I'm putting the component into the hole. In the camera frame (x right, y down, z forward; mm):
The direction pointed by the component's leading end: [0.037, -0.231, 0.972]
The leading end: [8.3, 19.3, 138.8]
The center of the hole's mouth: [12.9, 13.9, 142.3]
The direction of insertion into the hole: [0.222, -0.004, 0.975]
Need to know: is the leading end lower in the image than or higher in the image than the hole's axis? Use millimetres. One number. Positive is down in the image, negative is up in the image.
5
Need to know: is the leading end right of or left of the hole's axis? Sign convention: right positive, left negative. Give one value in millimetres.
-4
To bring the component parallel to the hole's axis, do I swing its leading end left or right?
right
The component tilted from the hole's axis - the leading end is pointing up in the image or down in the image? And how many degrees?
13° up
